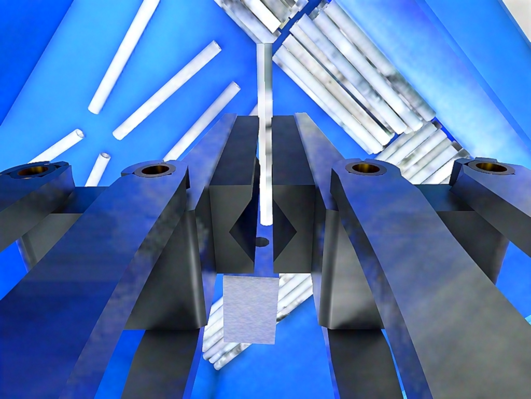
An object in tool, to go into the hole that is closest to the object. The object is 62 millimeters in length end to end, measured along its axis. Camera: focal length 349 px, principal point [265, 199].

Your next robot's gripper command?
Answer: Tilt the object's tail end 3.5° to the right, pivoting on its leading end. Shift the object 2.3 mm to the left and 2.4 mm nearer to the camera. Then guide it straight in.
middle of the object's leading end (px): [266, 222]
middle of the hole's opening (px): [260, 241]
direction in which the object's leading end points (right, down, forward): [0.02, 0.90, 0.43]
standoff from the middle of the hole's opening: 7.3 mm
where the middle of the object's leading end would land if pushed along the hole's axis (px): [266, 238]
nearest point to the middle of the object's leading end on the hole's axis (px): [260, 225]
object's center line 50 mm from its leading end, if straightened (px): [273, 85]
